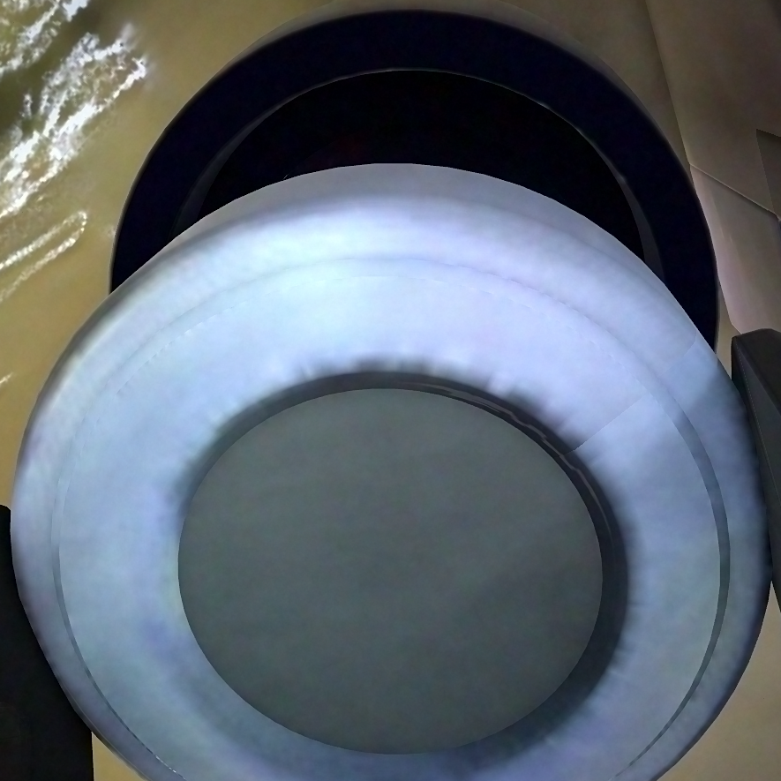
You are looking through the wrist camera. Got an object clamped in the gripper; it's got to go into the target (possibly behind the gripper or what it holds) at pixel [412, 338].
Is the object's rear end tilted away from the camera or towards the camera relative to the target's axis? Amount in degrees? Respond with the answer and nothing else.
Away, 1°
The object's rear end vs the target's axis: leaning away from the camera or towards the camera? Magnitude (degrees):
Away, 1°
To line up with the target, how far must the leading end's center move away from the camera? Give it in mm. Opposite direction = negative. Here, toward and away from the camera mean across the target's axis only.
-4.5
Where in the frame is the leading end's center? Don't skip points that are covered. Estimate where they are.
(399, 499)
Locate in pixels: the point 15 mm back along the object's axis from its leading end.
(388, 590)
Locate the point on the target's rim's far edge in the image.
(389, 562)
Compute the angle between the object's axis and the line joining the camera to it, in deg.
28°
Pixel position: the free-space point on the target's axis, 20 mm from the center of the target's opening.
(406, 396)
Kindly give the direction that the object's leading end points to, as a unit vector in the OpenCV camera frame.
[0.02, -0.38, 0.92]
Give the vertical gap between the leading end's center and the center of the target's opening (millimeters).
34.9 mm
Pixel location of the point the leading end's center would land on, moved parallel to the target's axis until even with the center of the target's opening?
(412, 373)
